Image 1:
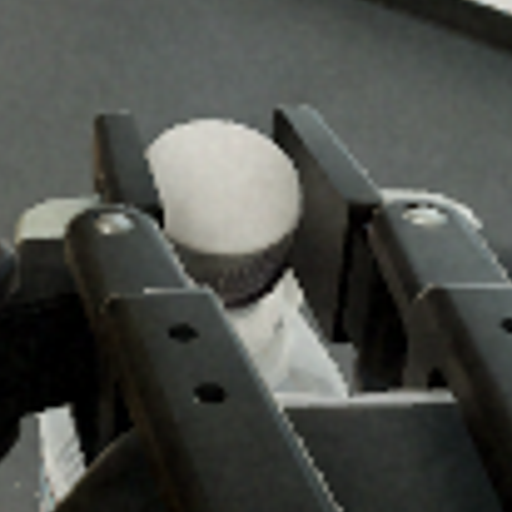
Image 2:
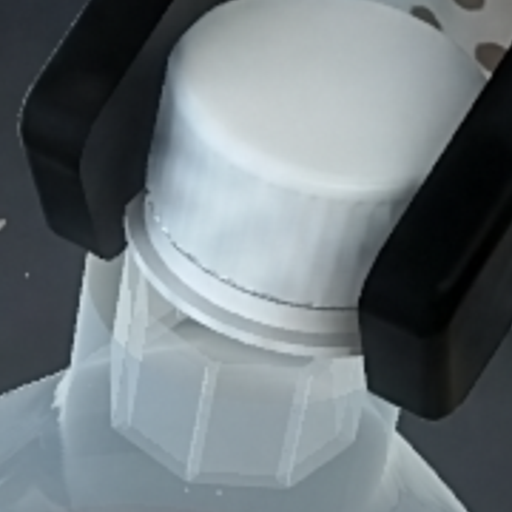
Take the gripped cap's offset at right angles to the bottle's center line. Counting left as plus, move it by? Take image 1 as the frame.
-4 mm
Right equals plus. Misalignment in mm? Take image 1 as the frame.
-4 mm
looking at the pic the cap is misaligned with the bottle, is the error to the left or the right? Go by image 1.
to the left
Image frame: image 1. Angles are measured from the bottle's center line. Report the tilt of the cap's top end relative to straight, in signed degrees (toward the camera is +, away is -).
+5°
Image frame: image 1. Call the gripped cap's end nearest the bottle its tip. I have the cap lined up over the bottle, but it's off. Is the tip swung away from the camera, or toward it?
Away from the camera.
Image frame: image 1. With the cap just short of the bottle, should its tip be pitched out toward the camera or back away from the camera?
Out toward the camera
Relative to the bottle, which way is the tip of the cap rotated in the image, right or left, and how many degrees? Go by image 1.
Left, 2 degrees
